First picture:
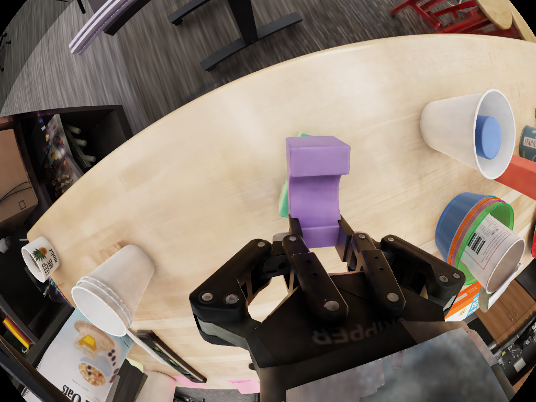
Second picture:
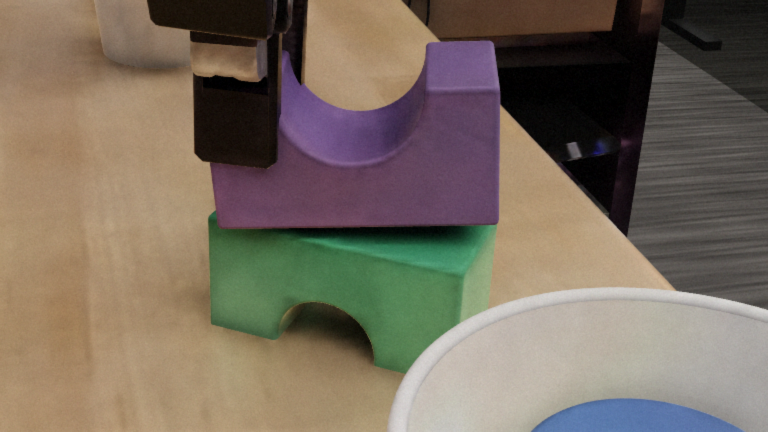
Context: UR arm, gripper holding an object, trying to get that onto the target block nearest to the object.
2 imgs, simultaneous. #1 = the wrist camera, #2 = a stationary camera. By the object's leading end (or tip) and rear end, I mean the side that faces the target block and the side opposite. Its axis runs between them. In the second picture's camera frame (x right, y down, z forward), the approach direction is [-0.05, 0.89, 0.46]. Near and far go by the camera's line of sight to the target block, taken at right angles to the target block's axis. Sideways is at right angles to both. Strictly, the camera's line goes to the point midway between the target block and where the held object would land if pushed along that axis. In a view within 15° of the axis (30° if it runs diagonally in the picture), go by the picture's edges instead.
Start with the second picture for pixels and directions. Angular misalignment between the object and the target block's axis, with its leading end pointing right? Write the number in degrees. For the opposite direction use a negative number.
5
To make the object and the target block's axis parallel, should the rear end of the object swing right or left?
right
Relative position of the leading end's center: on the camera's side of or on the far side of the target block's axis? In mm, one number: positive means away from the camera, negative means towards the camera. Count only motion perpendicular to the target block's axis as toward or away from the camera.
1.4
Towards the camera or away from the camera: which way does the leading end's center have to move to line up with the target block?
towards
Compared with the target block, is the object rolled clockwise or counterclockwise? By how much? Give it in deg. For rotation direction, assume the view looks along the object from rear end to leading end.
counterclockwise, 17°
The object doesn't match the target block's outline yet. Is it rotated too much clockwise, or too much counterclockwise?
It's rotated too much counterclockwise.
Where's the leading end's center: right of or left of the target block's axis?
right
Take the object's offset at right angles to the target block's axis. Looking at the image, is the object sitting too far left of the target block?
No
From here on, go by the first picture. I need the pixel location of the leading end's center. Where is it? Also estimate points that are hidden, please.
x=310, y=181
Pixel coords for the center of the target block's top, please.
x=311, y=181
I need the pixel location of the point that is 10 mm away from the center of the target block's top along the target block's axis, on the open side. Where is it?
x=313, y=185
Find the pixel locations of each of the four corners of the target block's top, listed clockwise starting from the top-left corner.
x=301, y=132, x=344, y=145, x=318, y=225, x=278, y=216
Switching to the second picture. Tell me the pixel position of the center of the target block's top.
x=355, y=214
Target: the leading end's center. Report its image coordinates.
x=361, y=197
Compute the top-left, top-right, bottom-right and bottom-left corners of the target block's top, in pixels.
x=205, y=215, x=263, y=165, x=500, y=213, x=463, y=273
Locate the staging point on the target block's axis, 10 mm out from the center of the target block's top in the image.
x=356, y=182
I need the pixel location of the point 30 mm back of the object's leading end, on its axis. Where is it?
x=355, y=97
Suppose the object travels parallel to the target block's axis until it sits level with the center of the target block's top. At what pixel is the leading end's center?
x=360, y=212
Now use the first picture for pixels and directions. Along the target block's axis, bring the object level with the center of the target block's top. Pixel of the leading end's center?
x=309, y=180
